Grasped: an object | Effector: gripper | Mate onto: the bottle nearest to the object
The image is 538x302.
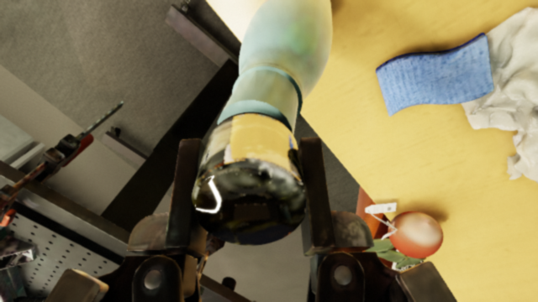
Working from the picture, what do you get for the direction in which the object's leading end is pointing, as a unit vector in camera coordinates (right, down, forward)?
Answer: [-0.05, -0.56, 0.83]
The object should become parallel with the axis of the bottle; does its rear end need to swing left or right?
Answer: left
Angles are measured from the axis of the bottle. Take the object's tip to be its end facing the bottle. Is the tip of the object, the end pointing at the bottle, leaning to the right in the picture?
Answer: No
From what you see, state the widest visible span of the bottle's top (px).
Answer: 78
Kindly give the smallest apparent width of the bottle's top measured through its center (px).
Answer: 62
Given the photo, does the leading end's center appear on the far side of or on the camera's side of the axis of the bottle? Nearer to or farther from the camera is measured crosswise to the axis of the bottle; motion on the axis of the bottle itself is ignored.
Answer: far side
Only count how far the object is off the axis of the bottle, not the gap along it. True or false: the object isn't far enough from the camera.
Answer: False
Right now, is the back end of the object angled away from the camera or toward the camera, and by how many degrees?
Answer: Toward the camera, 7 degrees
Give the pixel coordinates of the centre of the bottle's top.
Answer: (254, 135)
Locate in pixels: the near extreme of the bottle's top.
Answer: (266, 102)
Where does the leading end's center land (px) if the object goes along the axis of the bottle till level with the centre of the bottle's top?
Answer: (254, 145)
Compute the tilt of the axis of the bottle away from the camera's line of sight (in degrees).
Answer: 36
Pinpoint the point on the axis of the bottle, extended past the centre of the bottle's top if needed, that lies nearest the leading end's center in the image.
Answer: (252, 140)
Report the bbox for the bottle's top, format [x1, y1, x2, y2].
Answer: [216, 100, 292, 164]
